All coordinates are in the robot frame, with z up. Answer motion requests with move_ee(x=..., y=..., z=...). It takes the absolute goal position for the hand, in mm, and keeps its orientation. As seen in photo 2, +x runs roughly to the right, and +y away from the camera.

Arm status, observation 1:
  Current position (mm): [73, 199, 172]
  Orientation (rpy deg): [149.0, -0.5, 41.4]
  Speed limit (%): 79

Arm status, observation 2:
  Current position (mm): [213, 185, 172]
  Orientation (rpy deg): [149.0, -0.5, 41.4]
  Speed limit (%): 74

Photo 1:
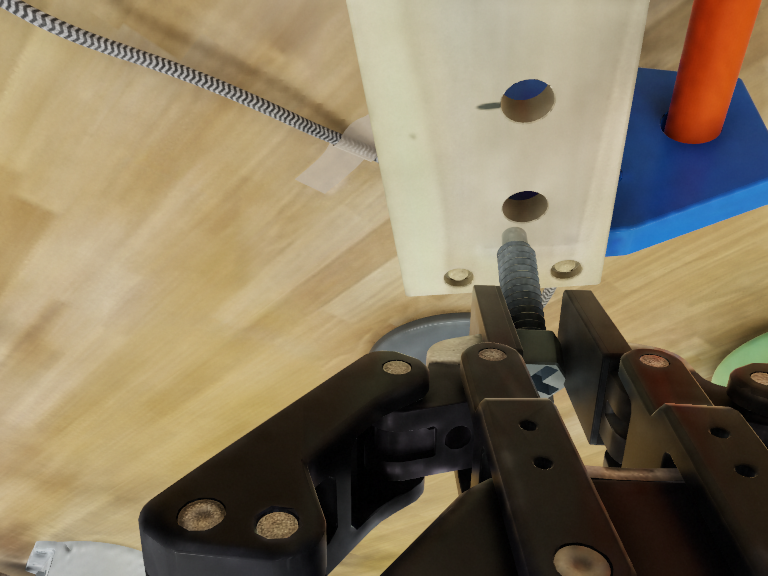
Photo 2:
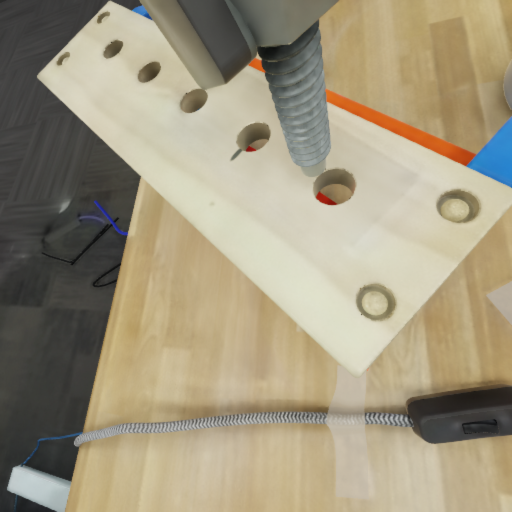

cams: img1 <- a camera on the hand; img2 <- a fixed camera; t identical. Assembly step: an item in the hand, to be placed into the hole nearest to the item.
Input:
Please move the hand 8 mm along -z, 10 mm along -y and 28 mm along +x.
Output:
move_ee(x=241, y=175, z=164)
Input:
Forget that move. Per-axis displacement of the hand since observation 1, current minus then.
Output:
[140, -14, 0]
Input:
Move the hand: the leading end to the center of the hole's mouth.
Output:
move_ee(x=219, y=186, z=158)
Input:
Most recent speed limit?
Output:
74%
